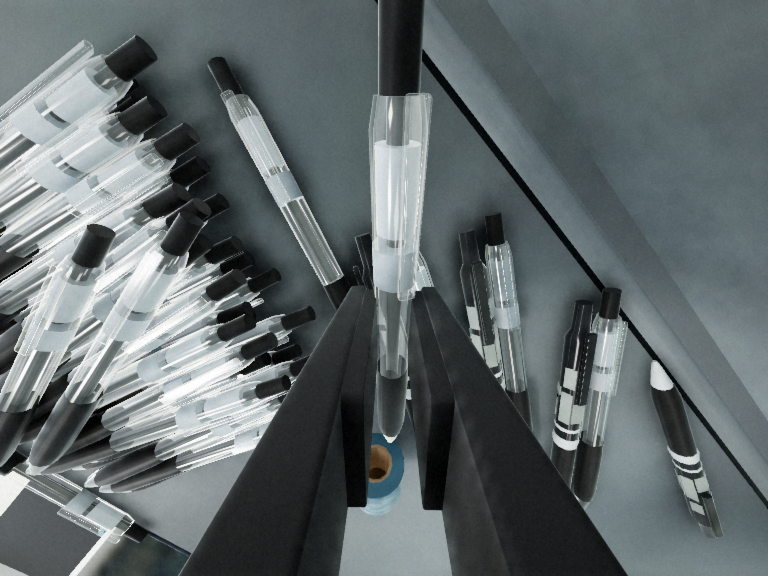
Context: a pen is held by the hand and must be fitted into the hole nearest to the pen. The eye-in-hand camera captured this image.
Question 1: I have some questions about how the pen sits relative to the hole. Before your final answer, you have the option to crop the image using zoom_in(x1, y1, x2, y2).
zoom_in(340, 400, 460, 520)
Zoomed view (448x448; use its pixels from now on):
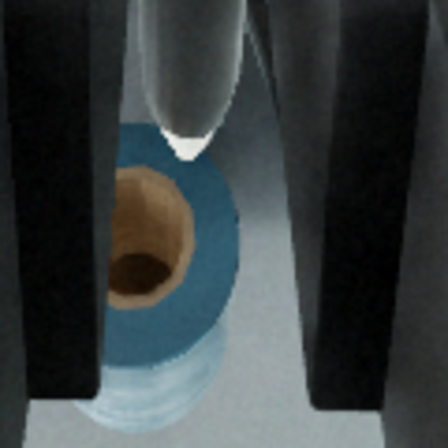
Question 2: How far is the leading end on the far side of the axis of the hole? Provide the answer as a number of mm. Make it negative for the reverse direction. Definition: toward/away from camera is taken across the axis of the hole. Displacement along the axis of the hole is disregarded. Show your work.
Leading end at (187, 150), hole at (132, 234)
Gap along the axis ≈ 1.8 mm
Pushed straight in, it lands at (187, 156)
Its miss has a component of 76.9 px further from the camera
Scale that way ≈ 9.21 px/mm
Offset = 76.9 / 9.21 = 8.3 mm
=> 8.3
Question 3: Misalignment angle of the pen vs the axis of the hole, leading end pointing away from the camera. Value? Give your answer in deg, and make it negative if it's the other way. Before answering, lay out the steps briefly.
Leading end at (187, 150)
30 mm back along its center line: (190, 26)
If it were straight, that would be at (191, 37)
The difference has a component of 10.9 px further from the camera
At about 9.54 px/mm, that's 10.9 / 9.54 = 1.1 mm
Its rear end leans asin(1.1 / 30) = 2° that way, so its leading end points nearer to the camera
=> -2
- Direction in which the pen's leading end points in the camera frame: [0.00, 0.78, 0.62]
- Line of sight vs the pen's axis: 22°
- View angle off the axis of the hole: 16°
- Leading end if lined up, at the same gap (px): (132, 229)
